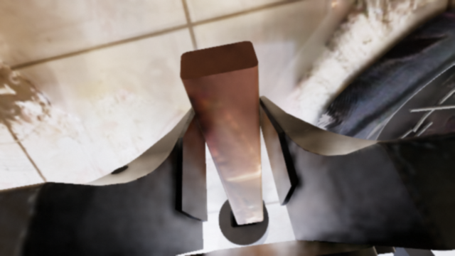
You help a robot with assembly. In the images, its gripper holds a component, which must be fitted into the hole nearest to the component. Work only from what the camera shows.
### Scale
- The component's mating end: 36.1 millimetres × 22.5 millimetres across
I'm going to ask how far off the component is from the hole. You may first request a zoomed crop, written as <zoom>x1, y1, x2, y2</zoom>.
<zoom>200, 140, 300, 240</zoom>
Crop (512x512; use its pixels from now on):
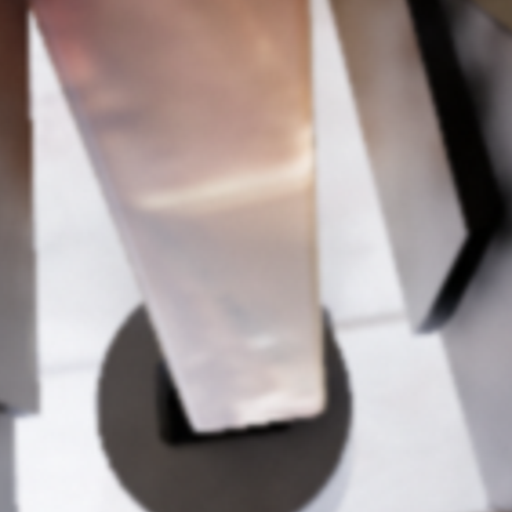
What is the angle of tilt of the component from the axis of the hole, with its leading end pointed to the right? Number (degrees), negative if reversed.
-1.2
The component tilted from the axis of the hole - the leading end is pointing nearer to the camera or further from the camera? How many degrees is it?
1.1° further
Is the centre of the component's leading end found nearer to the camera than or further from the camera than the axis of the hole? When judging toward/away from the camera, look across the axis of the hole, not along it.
Nearer
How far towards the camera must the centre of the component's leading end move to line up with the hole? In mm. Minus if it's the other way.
-3.1
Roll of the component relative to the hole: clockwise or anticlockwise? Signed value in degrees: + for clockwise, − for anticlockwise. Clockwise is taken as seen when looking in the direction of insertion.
-2.0
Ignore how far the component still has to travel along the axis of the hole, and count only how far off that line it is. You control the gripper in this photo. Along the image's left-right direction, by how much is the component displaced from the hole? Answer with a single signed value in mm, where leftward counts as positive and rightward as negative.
-9.2 mm
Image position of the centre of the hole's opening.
(221,395)
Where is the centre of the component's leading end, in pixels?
(252,380)
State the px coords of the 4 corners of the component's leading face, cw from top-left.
(179,349), (310,328), (327,412), (191,434)
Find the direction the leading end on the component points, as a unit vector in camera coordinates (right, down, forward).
[0.14, 0.60, 0.79]
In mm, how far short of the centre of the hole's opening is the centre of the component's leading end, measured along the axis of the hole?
Can't tell exactly from this far: about 0 to 21 mm. A closer look would help.
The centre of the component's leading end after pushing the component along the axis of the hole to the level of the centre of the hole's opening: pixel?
(256,395)
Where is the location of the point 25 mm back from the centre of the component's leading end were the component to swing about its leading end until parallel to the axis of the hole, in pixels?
(243,349)
